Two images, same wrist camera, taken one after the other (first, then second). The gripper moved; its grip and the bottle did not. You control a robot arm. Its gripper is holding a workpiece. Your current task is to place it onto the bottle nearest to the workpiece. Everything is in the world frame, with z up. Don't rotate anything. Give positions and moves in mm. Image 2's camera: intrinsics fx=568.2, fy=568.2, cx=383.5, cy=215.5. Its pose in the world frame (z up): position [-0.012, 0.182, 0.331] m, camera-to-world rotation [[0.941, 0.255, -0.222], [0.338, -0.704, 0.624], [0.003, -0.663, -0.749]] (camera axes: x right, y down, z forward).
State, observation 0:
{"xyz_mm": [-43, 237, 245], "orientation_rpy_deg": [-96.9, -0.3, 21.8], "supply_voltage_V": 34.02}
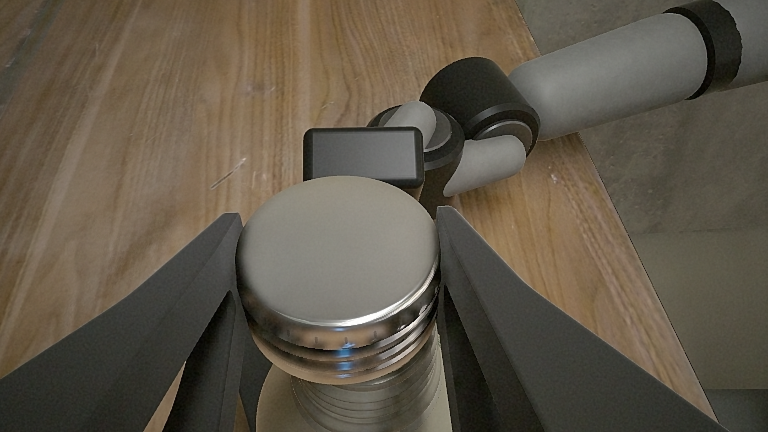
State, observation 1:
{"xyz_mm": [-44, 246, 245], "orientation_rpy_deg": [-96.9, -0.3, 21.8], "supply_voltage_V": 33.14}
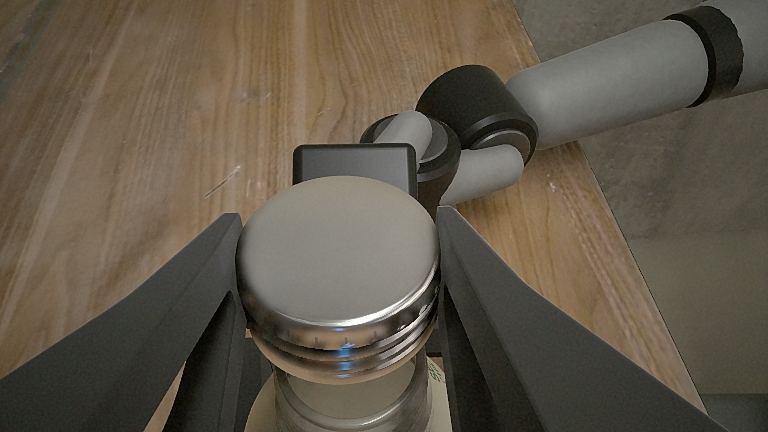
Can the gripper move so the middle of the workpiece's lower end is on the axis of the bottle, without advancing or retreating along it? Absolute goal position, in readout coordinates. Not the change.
[-42, 243, 245]
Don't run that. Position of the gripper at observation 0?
[-43, 237, 245]
